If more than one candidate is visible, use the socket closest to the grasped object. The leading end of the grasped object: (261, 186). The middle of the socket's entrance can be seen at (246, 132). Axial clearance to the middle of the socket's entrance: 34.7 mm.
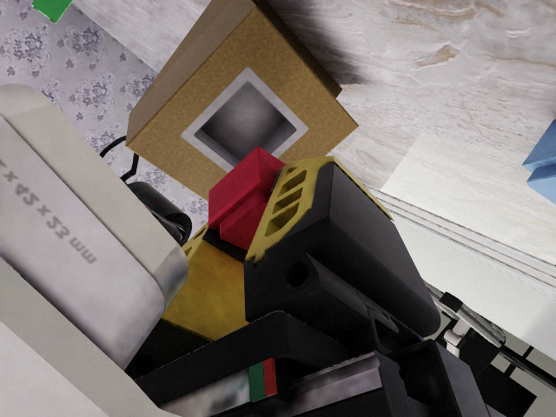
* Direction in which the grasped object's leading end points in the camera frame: [-0.10, -0.75, 0.66]
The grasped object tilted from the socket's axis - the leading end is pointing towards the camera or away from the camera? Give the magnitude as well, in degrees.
Towards, 9 degrees
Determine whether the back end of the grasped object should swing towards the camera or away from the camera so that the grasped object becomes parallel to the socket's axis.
Towards
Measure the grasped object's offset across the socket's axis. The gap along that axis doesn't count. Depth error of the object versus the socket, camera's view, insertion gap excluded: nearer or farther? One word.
farther
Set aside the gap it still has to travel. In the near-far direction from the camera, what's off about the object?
It's too far from the camera.
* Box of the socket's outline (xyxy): [193, 79, 297, 177]
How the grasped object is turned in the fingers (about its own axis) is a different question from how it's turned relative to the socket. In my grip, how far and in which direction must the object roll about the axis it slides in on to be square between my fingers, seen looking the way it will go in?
6° clockwise
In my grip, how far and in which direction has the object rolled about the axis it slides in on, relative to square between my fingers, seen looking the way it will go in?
6° counterclockwise
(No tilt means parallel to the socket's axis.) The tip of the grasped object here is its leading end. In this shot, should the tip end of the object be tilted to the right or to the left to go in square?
It should be tilted to the left.
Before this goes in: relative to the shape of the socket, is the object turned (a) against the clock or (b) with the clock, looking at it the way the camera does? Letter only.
a
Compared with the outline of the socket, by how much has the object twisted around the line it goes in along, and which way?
Anticlockwise, 7°.
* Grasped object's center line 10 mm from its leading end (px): (263, 204)
